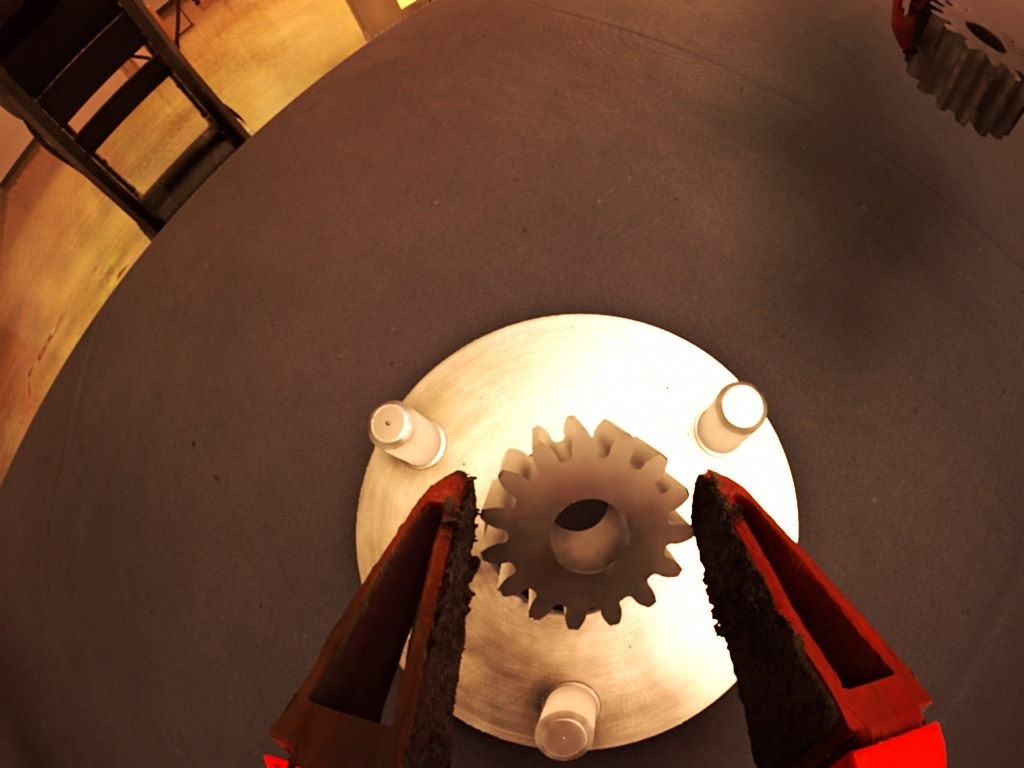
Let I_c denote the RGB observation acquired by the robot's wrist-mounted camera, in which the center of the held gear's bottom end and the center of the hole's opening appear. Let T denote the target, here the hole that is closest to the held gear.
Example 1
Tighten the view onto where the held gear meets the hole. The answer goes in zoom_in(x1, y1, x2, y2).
zoom_in(480, 440, 800, 760)
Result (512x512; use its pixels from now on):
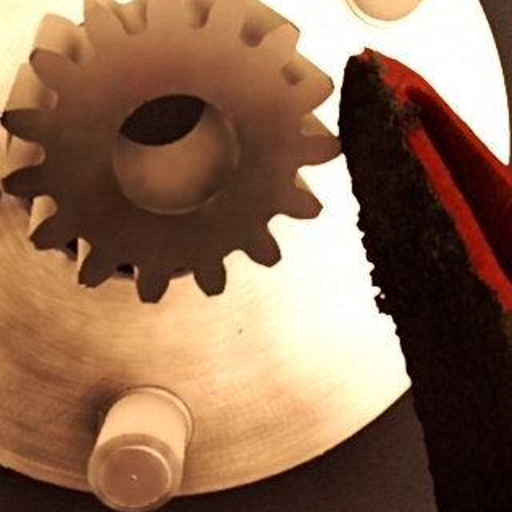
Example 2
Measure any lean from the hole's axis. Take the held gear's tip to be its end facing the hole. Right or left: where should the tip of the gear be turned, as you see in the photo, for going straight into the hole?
right
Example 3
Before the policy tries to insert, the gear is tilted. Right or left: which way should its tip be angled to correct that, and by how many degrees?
Right, 7.5 degrees
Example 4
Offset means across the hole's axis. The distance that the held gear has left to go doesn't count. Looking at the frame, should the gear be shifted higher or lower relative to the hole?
Lower
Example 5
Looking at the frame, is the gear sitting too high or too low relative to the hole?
Too high
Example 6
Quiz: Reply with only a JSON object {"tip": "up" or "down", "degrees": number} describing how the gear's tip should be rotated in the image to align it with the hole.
{"tip": "down", "degrees": 21.2}
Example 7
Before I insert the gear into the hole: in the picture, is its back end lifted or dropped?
Dropped
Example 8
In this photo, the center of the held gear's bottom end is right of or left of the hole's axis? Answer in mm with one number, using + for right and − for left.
3
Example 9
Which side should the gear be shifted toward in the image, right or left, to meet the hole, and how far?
Left, 3 mm
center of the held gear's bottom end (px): x=156, y=98
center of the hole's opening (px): x=145, y=143
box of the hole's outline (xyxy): [8, 7, 283, 279]
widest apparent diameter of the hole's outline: 278 px
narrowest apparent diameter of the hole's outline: 271 px
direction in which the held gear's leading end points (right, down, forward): [0.04, -0.03, 1.00]
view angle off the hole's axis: 4.3 degrees
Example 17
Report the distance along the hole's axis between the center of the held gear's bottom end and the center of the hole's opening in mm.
Unclear from nearly end-on: about 21 to 37 mm. A side view would help.
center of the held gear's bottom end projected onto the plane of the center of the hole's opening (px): x=163, y=110
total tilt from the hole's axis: 22.6 degrees
